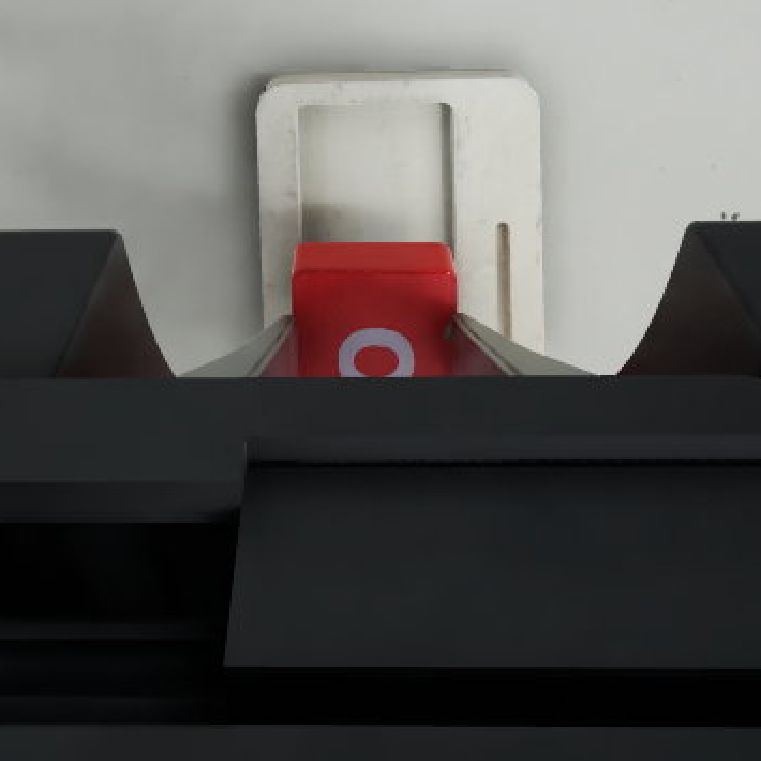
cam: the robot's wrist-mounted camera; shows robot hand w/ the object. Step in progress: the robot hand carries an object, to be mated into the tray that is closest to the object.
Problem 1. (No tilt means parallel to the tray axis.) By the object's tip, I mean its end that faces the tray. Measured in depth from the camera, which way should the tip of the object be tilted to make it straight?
Away from the camera
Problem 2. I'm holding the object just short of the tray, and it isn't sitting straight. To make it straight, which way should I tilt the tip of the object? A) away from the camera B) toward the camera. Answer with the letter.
A
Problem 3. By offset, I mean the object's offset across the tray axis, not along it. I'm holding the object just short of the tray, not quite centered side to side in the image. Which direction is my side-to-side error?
Leftward.
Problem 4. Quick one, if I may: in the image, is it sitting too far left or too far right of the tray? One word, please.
left
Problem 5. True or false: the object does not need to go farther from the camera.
True
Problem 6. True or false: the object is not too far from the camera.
False
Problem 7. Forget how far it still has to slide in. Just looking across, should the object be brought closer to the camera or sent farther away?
closer
